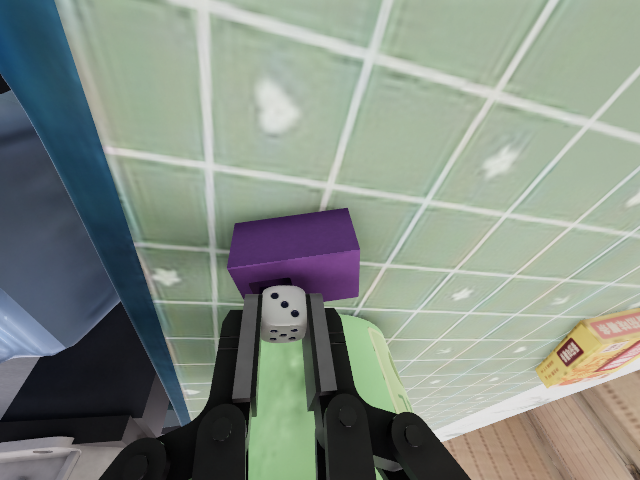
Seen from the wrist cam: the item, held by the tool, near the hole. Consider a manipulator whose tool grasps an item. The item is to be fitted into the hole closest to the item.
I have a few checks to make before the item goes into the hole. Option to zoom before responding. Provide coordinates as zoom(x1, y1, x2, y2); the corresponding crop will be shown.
zoom(230, 260, 350, 380)
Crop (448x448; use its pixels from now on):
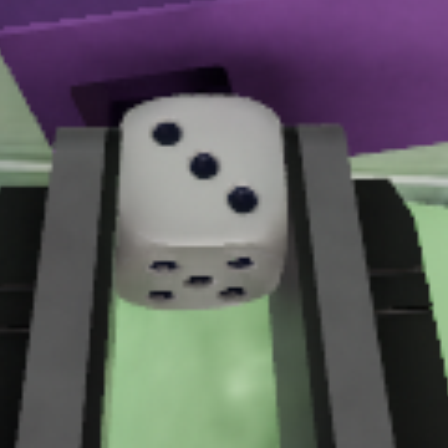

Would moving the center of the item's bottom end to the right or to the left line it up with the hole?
Left

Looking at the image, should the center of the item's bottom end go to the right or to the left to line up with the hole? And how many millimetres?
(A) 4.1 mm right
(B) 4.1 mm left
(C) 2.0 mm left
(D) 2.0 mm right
B

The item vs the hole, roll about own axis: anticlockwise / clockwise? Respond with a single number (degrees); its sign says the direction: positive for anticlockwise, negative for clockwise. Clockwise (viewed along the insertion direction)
-14

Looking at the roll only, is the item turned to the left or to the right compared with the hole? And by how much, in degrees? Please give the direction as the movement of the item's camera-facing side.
14° right

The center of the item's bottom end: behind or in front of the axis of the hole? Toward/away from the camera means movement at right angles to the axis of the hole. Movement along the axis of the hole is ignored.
In front

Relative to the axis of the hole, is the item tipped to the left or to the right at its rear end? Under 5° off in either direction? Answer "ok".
ok

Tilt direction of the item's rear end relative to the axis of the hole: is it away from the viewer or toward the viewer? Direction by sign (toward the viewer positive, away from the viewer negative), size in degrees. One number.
-4
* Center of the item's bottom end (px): (197, 131)
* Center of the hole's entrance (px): (162, 119)
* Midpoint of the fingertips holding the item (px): (197, 227)
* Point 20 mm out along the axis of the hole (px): (160, 277)
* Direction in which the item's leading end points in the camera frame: [-0.10, -0.75, 0.65]
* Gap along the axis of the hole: 4.8 mm
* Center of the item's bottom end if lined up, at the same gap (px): (162, 154)
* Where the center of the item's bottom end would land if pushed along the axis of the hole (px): (197, 97)
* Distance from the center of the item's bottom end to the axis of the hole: 6.0 mm
